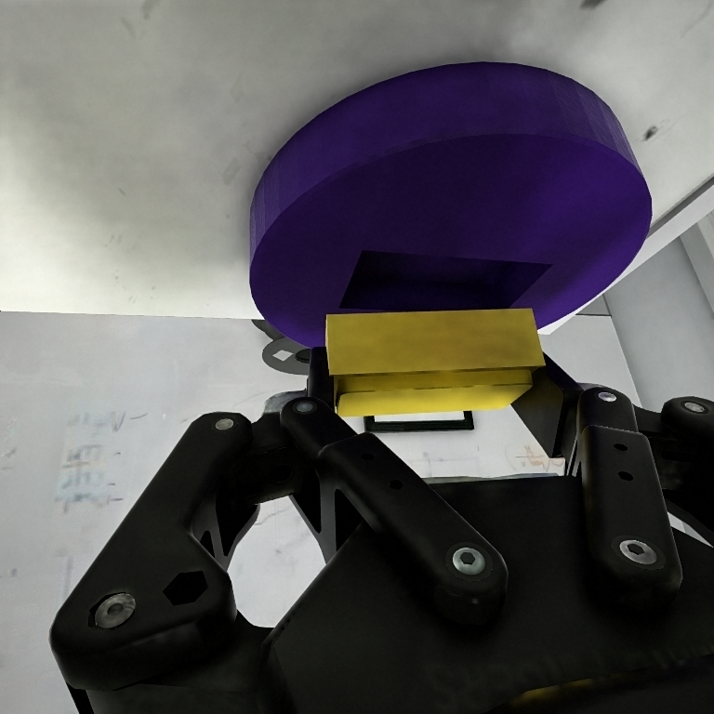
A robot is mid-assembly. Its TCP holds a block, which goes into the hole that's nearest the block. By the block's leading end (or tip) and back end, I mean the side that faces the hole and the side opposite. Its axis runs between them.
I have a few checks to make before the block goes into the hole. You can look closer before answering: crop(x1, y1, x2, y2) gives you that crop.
crop(180, 60, 610, 490)
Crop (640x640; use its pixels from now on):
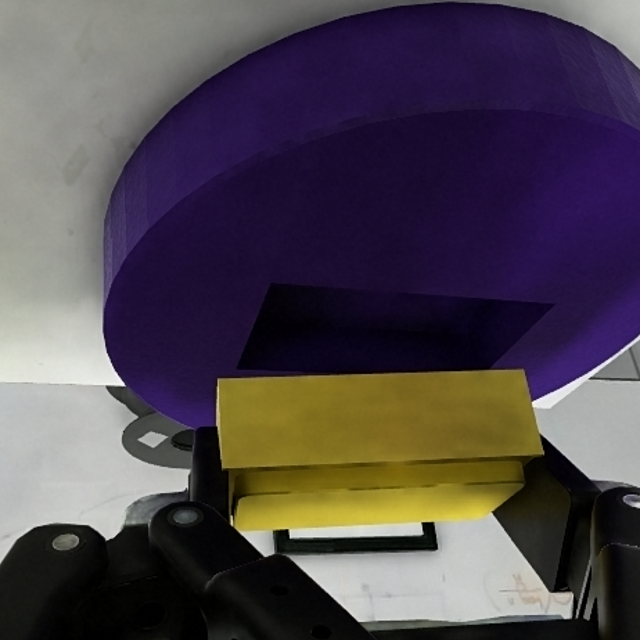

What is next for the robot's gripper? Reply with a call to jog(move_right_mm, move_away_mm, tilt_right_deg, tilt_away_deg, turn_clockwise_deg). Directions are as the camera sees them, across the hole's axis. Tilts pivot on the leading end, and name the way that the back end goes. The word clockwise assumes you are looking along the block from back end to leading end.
jog(9.6, 2.9, 1, -1, 10)

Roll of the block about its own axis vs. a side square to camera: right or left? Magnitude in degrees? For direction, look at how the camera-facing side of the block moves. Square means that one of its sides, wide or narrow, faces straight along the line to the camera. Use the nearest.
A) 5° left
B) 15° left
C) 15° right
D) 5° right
C
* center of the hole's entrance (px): (389, 337)
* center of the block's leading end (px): (358, 406)
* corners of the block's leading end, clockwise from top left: (217, 378), (524, 368), (471, 429), (215, 439)
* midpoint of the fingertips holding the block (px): (354, 449)
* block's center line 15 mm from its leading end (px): (367, 469)
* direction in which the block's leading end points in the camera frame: [-0.07, -0.92, 0.38]
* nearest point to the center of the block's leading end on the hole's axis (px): (402, 404)
